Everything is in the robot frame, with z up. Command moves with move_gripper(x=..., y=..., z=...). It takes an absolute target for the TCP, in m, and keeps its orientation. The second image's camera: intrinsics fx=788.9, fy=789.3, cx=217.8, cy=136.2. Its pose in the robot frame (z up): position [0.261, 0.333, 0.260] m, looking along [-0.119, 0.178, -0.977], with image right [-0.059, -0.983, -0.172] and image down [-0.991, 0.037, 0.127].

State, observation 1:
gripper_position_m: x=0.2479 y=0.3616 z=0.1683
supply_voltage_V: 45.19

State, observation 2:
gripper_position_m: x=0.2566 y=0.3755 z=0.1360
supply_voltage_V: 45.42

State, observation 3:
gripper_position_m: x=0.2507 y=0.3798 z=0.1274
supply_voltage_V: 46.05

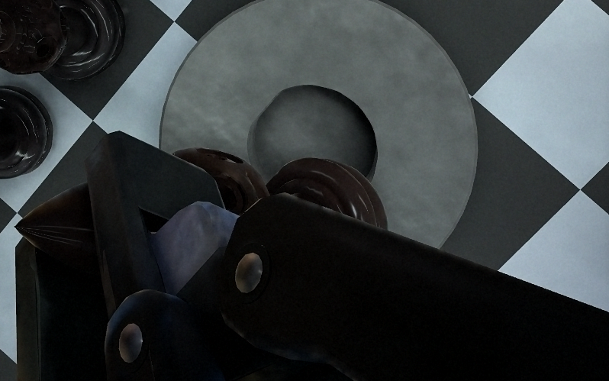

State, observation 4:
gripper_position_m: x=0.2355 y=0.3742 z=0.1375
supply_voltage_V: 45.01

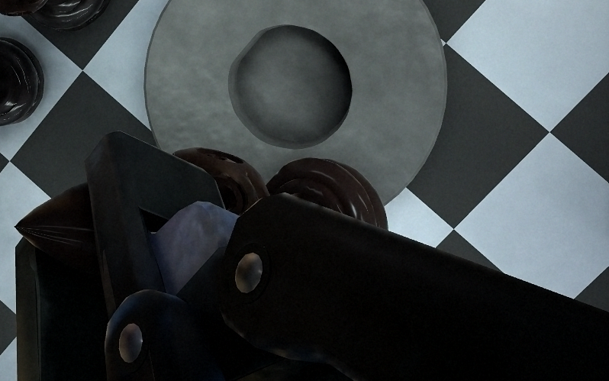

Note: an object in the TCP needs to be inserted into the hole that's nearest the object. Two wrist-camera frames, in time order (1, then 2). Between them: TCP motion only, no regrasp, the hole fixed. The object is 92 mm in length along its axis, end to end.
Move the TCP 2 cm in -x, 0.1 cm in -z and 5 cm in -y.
move_gripper(x=0.2155, y=0.3242, z=0.1365)
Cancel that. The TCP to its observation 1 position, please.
move_gripper(x=0.2479, y=0.3616, z=0.1683)
